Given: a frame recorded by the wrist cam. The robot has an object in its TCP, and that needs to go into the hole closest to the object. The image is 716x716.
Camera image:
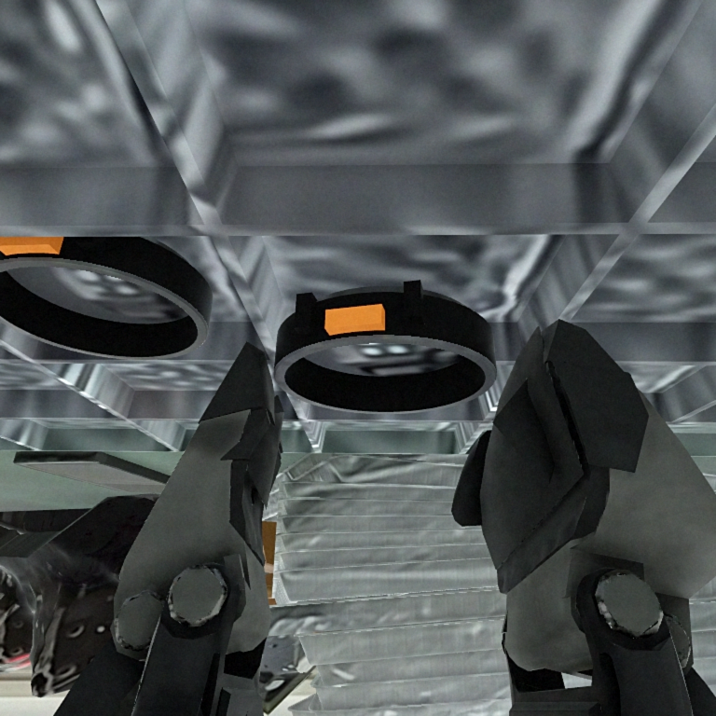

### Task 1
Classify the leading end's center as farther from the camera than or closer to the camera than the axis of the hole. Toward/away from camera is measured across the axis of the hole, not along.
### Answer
Farther
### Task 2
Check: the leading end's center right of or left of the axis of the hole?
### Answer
Left
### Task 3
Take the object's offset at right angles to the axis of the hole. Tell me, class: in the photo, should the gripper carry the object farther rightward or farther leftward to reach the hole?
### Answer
It should carry it farther rightward.
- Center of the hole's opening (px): [410, 311]
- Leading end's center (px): [384, 333]
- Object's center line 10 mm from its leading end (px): [383, 375]
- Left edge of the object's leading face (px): [287, 334]
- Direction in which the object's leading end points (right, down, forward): [0.02, -0.92, 0.38]
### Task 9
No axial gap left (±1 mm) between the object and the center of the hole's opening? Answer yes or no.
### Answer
No
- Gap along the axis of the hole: 3.4 mm
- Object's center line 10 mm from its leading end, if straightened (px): [384, 374]
